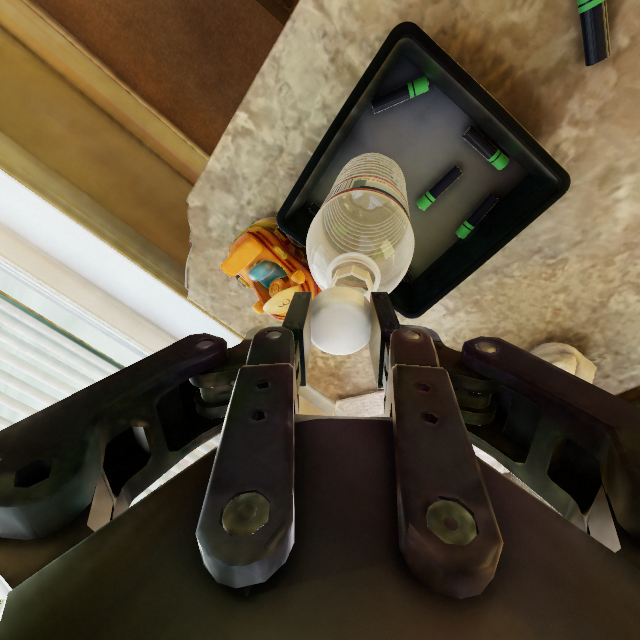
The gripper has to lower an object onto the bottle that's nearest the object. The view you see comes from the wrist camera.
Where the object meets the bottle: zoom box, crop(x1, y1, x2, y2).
crop(270, 200, 420, 350)
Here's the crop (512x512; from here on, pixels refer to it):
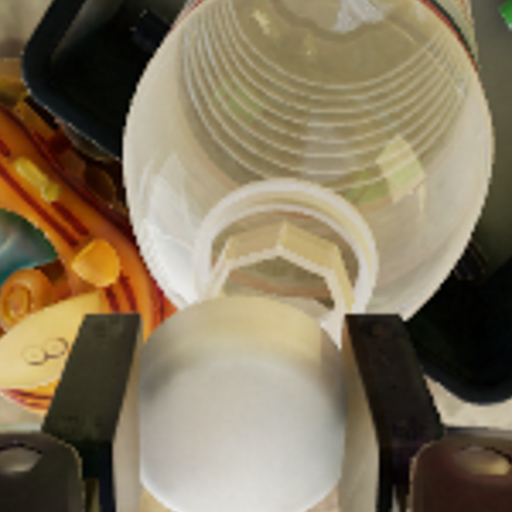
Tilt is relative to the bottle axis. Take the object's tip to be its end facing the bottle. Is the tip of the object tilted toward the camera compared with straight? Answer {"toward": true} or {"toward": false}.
{"toward": false}
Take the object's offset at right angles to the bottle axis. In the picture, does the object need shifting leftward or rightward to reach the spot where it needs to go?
It needs shifting rightward.
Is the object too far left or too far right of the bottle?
left
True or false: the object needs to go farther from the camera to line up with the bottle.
True
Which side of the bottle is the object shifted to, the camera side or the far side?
The camera side, 4.7 mm.
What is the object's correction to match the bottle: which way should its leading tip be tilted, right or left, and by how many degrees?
Right, 7 degrees
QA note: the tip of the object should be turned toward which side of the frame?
Right
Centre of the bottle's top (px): x=274, y=314
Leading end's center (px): x=238, y=394
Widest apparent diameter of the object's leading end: 222 px
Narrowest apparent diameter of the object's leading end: 189 px
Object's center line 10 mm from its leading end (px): x=239, y=439
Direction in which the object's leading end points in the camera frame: [0.04, -0.53, 0.85]
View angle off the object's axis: 31°
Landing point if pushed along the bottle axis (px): x=262, y=282
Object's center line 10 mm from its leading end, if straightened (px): x=228, y=443
